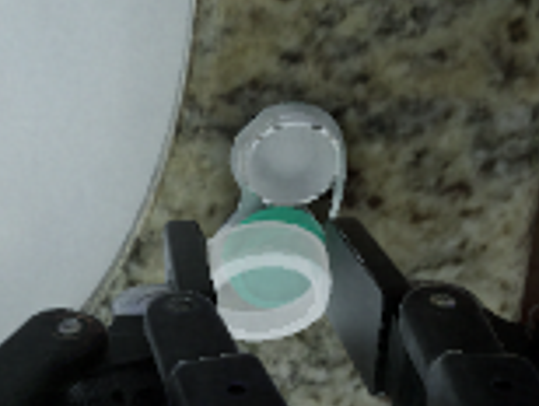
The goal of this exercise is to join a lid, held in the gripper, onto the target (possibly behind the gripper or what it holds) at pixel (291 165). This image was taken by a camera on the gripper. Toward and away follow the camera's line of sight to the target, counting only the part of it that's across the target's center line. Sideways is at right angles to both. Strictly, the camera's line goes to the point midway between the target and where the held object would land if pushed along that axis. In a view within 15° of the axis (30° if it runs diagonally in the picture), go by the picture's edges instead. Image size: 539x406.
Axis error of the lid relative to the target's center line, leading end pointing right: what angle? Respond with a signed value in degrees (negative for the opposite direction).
4
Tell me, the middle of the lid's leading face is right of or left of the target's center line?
left
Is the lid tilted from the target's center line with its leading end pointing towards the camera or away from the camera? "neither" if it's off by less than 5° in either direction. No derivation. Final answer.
towards
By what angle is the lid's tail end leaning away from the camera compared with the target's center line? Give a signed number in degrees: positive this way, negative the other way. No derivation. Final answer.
10
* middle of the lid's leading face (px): [257, 270]
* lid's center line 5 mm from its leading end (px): [261, 287]
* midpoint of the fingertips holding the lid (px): [259, 256]
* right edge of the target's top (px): [340, 149]
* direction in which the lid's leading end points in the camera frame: [0.00, -0.66, 0.75]
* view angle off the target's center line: 33°
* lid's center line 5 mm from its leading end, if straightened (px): [261, 284]
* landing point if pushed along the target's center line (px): [229, 173]
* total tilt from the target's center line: 11°
